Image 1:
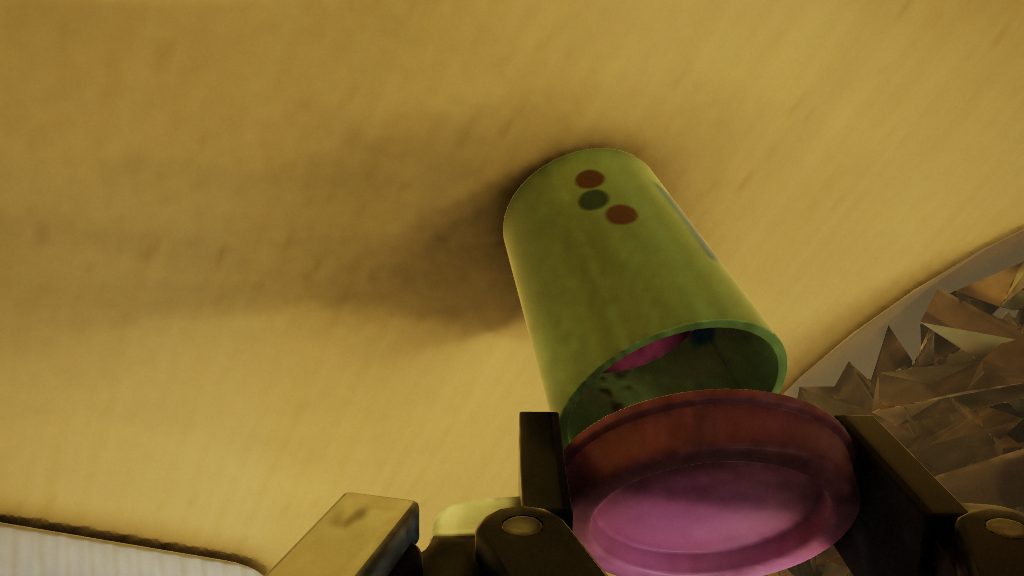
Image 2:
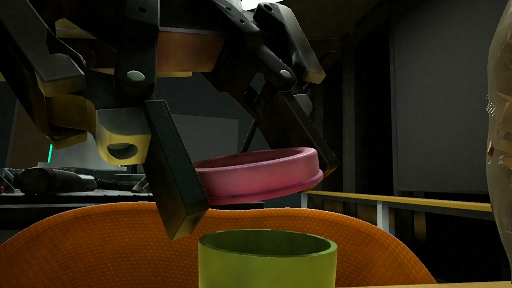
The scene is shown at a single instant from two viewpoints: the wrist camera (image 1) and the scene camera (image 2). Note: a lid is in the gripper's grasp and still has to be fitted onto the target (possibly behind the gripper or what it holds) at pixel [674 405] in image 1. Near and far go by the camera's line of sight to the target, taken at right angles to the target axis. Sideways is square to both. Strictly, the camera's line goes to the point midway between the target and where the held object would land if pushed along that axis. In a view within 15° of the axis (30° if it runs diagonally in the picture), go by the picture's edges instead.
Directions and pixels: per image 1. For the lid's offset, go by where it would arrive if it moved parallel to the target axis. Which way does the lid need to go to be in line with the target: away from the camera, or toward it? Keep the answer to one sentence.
It needs to go away from the camera.

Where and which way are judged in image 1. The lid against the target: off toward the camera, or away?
toward the camera

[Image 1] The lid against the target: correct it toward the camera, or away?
away

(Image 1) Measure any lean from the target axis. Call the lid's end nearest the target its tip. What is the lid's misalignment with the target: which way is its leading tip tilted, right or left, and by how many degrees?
Right, 14.7 degrees

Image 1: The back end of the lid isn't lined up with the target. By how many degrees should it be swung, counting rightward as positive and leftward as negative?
+14.7°

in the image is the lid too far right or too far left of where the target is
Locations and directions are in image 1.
too far left
